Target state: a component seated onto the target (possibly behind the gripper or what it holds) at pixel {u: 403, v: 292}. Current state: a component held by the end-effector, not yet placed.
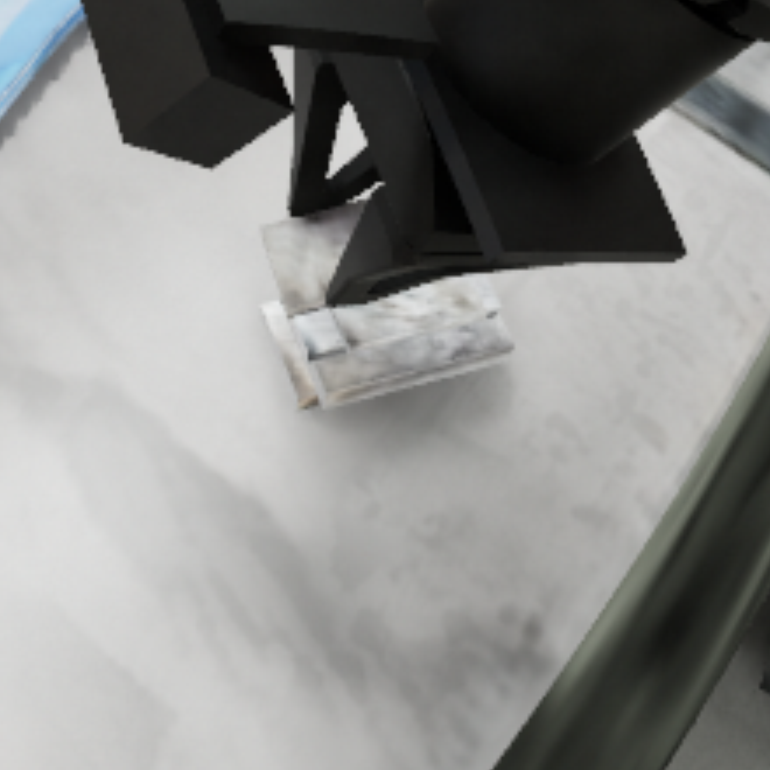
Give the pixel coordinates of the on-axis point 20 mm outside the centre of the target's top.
(411, 258)

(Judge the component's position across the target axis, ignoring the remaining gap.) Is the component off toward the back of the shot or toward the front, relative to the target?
Toward the front

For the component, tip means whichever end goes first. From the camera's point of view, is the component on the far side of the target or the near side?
The near side

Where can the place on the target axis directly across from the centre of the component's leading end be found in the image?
(414, 247)

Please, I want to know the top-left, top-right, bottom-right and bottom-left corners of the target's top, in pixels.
(317, 272), (452, 242), (488, 313), (349, 347)

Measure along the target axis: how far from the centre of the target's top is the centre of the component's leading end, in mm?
26.4 mm

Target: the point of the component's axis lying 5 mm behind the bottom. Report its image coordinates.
(331, 255)

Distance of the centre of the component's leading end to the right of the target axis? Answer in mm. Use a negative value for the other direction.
-25.3

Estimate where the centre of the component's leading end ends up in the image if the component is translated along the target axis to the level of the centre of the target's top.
(325, 307)

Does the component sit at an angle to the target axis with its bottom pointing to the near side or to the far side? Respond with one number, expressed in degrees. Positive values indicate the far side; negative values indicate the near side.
15

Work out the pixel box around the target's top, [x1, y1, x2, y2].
[317, 242, 488, 347]

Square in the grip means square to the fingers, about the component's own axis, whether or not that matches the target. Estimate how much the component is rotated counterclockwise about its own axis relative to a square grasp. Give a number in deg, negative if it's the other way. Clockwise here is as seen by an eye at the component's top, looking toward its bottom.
-1

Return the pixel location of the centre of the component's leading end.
(331, 261)
